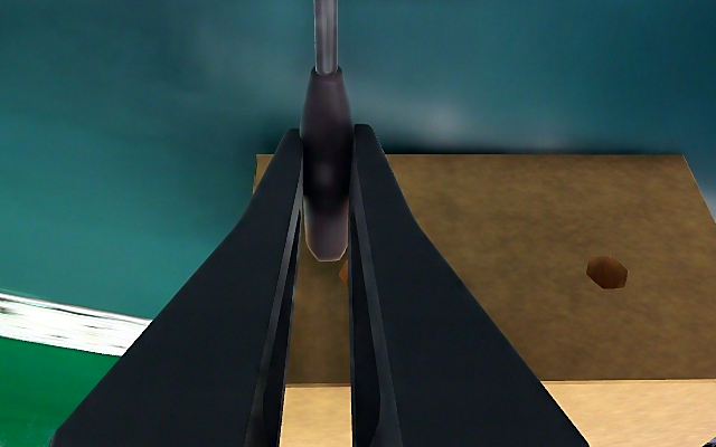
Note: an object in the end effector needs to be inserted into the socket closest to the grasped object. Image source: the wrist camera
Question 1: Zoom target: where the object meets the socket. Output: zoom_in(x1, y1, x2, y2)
zoom_in(240, 150, 410, 320)
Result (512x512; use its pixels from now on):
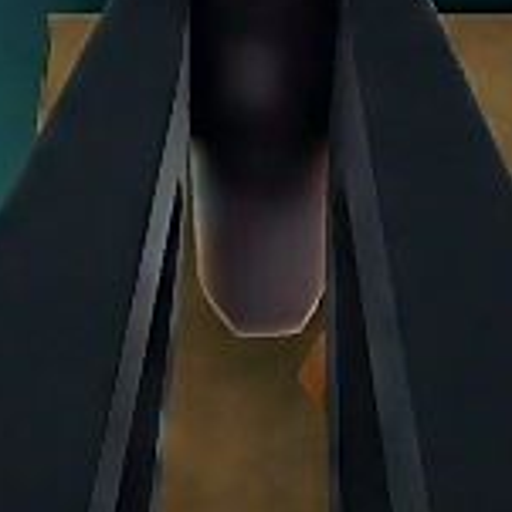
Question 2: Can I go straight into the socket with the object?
Not yet. Shift the object 8 mm to the right. Then push it straight in.
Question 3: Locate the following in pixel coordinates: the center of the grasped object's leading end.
(265, 299)
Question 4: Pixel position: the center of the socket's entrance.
(363, 373)
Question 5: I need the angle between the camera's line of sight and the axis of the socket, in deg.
33
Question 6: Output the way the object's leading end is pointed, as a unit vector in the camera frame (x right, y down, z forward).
[-0.03, 0.61, 0.79]
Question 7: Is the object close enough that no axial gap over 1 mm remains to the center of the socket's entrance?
No
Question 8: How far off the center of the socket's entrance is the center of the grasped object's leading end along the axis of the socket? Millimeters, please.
11 mm
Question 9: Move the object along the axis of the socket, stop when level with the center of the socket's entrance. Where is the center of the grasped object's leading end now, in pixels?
(266, 376)
